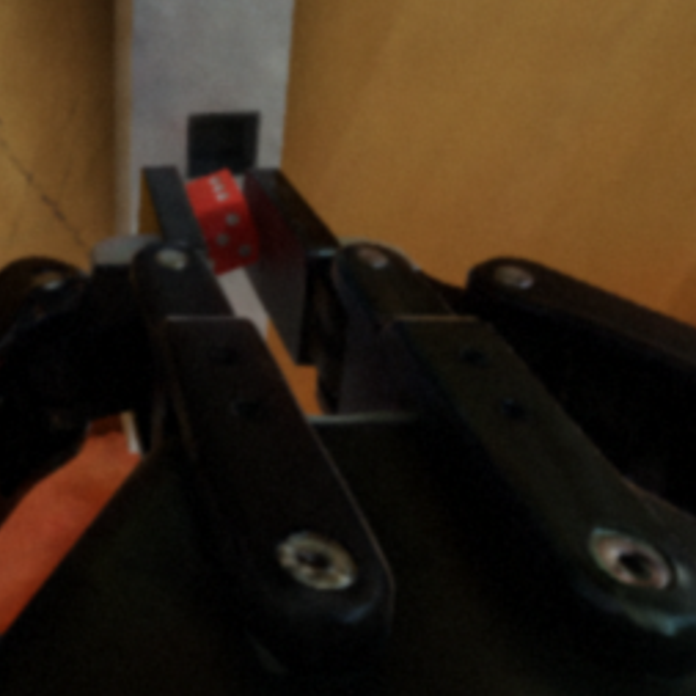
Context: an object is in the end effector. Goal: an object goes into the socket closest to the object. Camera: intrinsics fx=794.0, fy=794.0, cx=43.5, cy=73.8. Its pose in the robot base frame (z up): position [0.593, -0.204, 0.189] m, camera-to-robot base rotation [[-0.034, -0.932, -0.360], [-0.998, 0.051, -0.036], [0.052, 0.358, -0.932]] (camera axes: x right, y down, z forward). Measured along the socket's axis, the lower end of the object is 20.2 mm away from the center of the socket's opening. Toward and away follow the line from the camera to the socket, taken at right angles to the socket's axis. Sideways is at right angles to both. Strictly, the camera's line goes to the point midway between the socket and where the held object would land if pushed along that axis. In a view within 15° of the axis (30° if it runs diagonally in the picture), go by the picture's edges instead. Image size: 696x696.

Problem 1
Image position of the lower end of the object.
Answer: (206, 208)
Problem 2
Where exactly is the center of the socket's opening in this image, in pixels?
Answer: (222, 145)
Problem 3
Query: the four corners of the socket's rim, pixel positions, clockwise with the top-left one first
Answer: (191, 117), (257, 113), (253, 173), (189, 176)
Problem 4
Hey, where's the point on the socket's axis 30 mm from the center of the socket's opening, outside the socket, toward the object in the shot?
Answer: (262, 213)
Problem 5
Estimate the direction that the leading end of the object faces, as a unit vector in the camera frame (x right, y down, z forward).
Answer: [0.00, -0.29, 0.96]
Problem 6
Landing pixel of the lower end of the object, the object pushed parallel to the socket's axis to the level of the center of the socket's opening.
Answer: (185, 163)
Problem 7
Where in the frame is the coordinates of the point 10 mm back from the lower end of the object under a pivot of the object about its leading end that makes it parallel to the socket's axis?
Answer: (219, 234)
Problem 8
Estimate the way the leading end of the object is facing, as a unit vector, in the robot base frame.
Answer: [-0.08, -0.05, -1.00]
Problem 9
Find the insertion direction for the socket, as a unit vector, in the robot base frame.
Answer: [0.00, 0.00, -1.00]
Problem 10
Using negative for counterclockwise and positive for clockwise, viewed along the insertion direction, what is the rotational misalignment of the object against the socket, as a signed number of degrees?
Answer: -21°
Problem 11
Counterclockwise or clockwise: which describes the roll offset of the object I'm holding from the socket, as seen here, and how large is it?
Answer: Counterclockwise, 21°.
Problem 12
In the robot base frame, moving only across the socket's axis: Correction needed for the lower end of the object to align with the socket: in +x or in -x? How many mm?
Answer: 4.1 mm +x
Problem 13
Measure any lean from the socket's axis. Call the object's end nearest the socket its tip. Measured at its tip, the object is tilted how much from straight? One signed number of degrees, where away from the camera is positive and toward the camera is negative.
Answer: +5°
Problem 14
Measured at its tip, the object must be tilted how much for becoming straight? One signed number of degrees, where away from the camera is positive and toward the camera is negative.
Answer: -5°
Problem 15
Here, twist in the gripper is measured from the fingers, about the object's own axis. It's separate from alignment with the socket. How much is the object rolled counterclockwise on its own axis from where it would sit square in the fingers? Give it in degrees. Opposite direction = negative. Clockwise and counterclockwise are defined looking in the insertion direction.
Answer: 23
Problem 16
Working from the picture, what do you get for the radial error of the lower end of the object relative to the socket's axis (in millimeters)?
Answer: 9.5
